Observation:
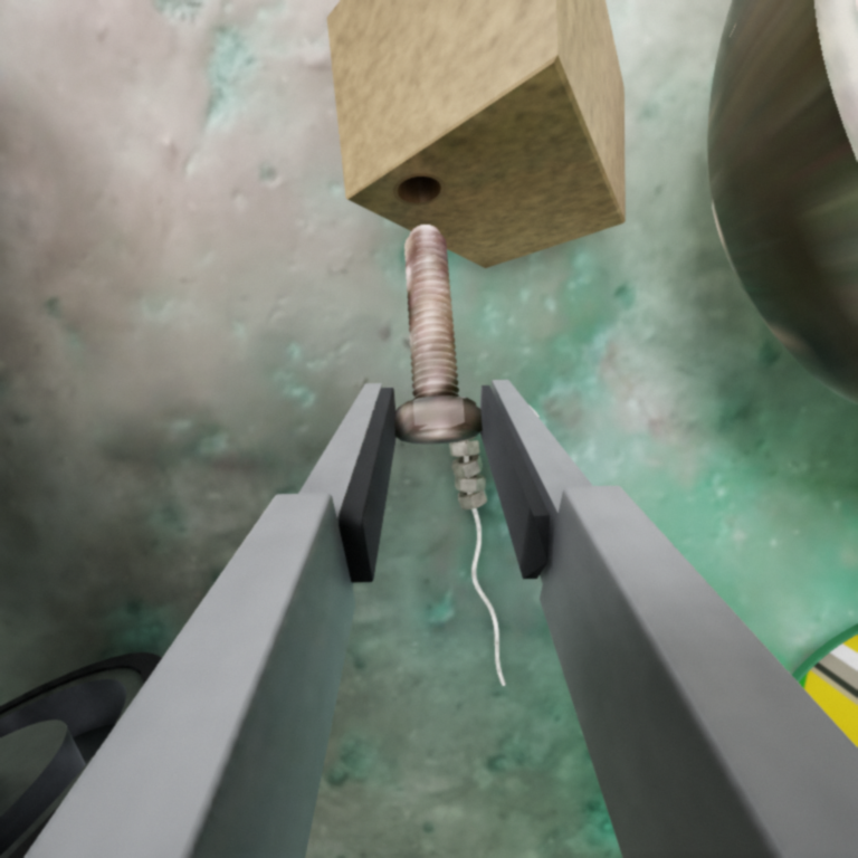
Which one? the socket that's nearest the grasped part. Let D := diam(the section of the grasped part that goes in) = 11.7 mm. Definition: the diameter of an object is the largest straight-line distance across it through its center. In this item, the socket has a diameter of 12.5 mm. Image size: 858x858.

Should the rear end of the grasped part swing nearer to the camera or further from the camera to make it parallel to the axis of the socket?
Further
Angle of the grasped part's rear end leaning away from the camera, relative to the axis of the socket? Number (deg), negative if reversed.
-20
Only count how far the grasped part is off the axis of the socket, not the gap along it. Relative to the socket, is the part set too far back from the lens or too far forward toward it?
Too far forward toward the lens, 3.5 mm.
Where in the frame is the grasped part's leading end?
[424, 237]
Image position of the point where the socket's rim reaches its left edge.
[397, 192]
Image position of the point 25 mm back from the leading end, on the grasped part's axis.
[430, 317]
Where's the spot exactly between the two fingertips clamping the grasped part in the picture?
[437, 408]
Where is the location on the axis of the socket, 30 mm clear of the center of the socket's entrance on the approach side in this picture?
[427, 299]
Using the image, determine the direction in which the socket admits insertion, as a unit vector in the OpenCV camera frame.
[-0.08, -0.99, -0.12]
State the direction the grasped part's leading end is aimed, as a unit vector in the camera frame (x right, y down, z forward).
[-0.06, -0.97, 0.22]
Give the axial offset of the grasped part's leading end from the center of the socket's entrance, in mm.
14.3
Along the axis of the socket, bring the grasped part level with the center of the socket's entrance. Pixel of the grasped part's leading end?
[420, 182]
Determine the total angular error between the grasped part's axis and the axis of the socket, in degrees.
20
